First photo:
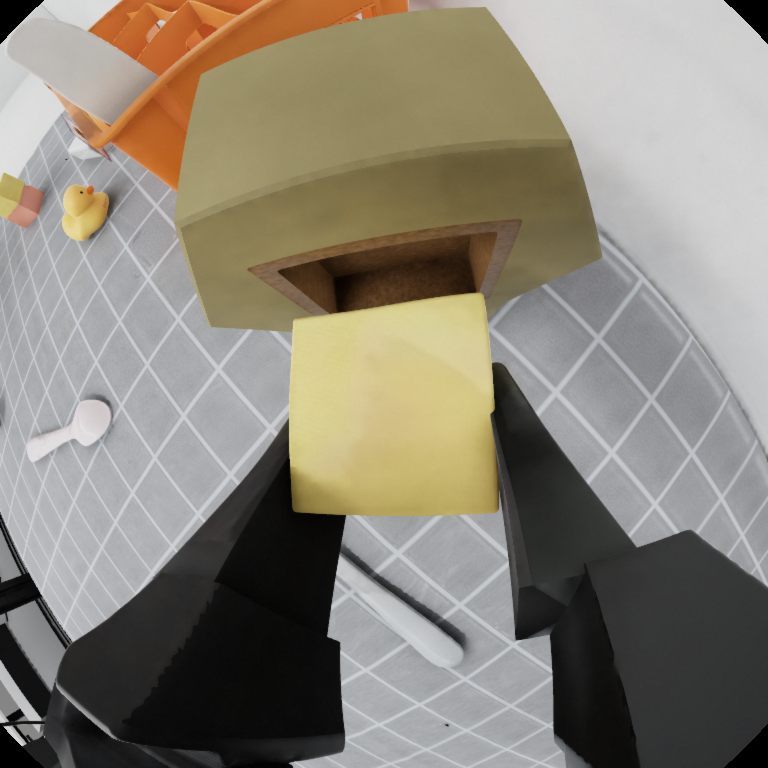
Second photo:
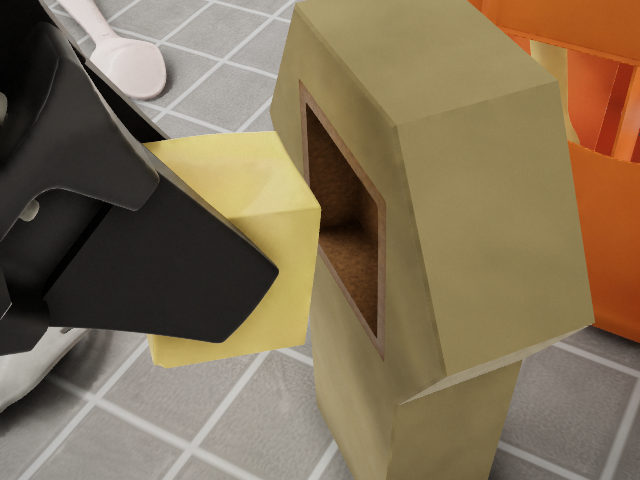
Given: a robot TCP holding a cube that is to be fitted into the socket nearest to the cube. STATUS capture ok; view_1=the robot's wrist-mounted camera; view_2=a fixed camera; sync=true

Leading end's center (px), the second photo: (294, 234)
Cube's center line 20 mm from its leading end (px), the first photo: (410, 429)
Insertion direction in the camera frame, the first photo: [-0.15, -0.99, 0.06]
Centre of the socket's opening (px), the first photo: (399, 284)
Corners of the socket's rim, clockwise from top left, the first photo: (275, 271), (504, 227), (477, 296), (337, 320)
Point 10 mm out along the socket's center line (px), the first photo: (407, 327)
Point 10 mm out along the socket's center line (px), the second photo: (300, 233)
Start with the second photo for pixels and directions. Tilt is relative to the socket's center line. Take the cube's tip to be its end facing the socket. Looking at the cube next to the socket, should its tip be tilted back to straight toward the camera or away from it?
Its tip should be tilted back toward the camera.
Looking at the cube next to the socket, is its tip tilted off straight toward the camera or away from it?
Its tip is tilted off away from the camera.
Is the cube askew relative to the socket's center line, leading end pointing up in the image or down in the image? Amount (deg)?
10° down
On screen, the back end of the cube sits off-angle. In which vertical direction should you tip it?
Down
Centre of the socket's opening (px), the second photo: (341, 220)
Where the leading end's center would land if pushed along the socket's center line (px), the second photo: (340, 220)
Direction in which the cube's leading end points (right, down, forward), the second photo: [0.95, -0.11, 0.30]
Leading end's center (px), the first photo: (405, 334)
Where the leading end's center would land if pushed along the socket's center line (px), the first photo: (397, 284)
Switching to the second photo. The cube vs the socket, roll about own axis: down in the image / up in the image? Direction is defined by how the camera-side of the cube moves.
Up
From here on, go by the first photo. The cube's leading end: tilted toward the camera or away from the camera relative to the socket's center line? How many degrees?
8° away
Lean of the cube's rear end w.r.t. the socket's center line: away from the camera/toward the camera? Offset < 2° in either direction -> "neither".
Toward
